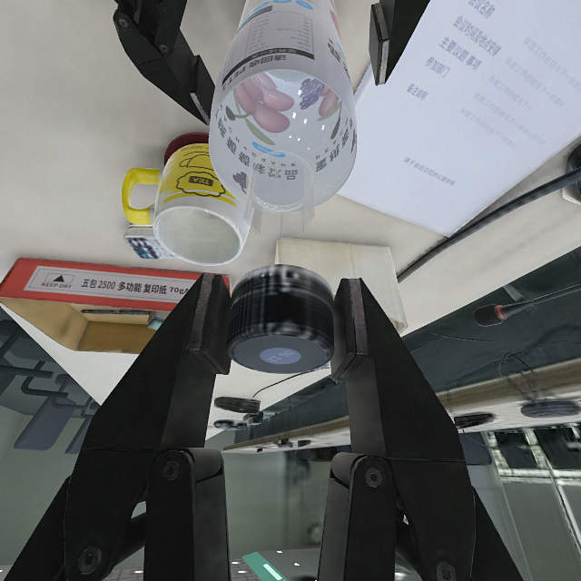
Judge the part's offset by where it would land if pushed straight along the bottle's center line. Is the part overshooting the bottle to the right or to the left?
right
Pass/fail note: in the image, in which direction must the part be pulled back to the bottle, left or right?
Left
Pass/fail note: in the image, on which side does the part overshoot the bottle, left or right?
Right
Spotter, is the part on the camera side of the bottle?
No
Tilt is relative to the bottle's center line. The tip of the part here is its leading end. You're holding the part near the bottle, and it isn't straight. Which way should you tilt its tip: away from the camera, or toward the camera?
toward
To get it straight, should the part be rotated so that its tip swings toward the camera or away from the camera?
Toward the camera
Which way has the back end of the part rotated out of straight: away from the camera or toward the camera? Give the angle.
Toward the camera, 5°
